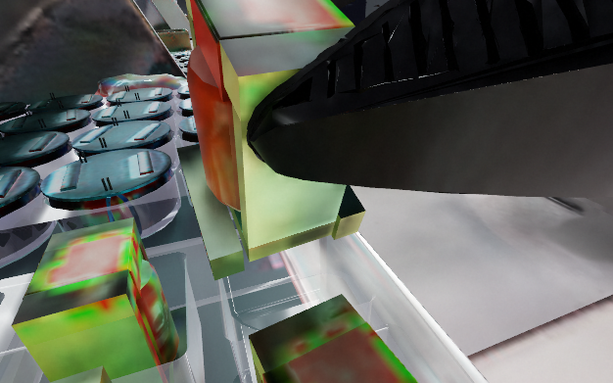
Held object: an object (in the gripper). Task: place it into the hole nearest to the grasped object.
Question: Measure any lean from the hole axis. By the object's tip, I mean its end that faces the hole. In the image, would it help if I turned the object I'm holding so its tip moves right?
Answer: Yes

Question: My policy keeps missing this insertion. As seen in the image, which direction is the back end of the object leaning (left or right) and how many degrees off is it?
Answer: Right, 5.1 degrees

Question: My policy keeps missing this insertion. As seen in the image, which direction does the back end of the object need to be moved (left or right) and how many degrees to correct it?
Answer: Left, 5.1 degrees

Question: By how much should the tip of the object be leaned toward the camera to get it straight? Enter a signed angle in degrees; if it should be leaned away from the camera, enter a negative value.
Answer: 23.2°

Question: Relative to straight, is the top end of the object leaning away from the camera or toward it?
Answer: It leans 23.2 degrees toward the camera.

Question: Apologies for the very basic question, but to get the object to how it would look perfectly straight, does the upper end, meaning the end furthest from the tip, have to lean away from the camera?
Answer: Yes

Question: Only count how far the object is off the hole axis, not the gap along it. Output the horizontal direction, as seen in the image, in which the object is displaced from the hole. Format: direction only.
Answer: left

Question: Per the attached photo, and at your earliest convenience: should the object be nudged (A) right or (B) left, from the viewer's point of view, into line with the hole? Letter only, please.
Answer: A

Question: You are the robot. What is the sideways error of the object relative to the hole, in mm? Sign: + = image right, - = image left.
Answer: -4 mm

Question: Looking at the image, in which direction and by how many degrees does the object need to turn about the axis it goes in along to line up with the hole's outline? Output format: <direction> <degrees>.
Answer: clockwise 6.2

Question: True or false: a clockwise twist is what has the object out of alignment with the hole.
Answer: False

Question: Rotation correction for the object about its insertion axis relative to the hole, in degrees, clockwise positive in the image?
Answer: +6.2

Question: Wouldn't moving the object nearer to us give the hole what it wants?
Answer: No

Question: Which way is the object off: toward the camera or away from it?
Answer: Toward the camera, 1 mm.
